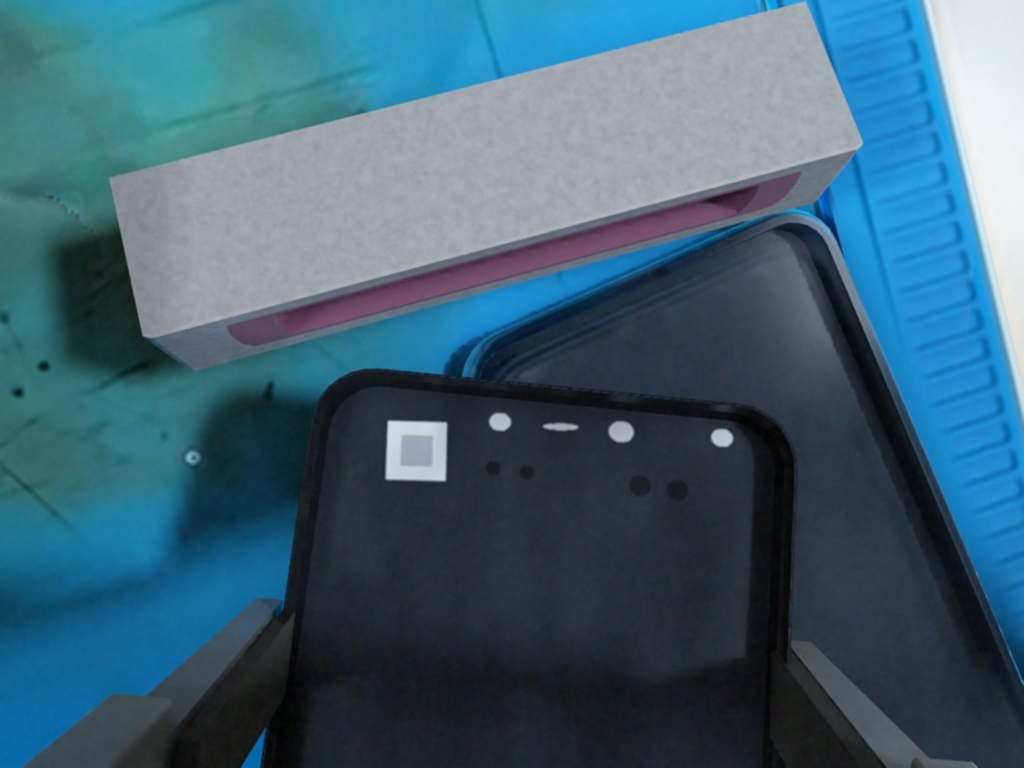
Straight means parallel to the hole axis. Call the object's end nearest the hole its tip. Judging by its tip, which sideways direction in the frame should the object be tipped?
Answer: Left

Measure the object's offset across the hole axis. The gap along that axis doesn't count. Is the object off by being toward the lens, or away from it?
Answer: Away from the lens, 4 mm.
